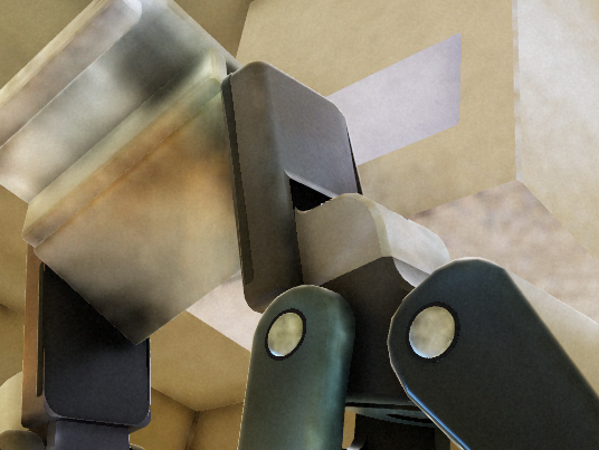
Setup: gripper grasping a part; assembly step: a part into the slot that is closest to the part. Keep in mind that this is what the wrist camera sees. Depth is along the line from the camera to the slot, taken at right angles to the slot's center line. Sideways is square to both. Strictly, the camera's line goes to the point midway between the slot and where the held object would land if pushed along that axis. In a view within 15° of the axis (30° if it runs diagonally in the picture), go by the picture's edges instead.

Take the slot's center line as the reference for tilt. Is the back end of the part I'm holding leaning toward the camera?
No.
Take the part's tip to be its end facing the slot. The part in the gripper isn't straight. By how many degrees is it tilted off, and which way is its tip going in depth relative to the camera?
3°, tip toward the camera
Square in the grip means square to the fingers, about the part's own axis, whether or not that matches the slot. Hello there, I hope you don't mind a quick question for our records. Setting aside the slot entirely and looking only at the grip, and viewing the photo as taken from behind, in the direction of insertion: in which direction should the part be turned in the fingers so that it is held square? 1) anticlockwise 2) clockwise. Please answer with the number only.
2
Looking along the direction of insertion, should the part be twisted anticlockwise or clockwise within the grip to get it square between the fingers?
clockwise
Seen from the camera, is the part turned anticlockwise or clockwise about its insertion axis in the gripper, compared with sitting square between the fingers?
Anticlockwise
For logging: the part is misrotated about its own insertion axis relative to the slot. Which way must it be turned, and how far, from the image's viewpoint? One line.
clockwise 21 degrees
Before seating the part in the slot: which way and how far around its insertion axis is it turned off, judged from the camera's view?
counterclockwise 21°
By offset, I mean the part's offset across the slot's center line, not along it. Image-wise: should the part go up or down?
Up
